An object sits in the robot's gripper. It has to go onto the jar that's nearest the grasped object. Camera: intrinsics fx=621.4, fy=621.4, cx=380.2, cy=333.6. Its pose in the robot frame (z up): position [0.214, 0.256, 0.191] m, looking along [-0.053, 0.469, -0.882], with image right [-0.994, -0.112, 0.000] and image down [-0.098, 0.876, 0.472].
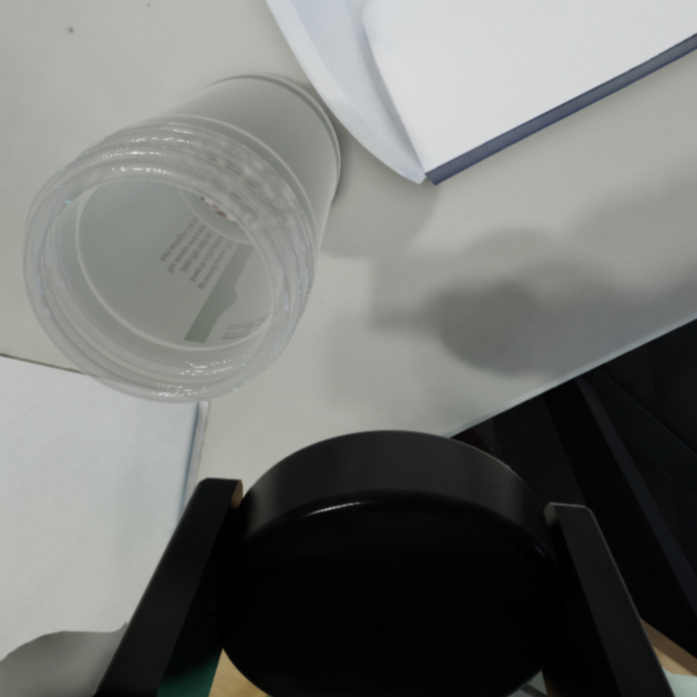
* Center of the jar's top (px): (155,296)
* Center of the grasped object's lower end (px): (389,555)
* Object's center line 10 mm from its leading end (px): (389,610)
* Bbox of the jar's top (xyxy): [17, 160, 289, 406]
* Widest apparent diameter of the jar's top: 284 px
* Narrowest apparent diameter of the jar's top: 232 px
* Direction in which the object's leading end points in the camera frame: [0.00, -0.49, 0.87]
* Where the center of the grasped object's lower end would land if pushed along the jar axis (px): (387,468)
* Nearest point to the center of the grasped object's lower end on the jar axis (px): (105,362)
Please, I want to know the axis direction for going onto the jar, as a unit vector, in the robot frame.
[0.00, 0.00, -1.00]
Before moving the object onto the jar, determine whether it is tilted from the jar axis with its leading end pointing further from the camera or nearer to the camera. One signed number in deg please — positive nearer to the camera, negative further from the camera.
1
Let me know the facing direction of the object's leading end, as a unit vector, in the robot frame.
[0.00, -0.02, -1.00]
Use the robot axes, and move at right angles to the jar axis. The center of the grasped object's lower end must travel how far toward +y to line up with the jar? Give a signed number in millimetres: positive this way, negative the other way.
-31
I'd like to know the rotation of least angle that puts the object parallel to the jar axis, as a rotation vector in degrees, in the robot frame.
[1, 0, 0]
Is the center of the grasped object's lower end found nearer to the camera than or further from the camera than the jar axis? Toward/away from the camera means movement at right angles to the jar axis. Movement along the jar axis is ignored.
Further
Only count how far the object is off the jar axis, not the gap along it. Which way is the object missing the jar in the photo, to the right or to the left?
It's missing it to the right.
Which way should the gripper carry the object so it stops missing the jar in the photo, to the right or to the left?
It should carry it to the left.
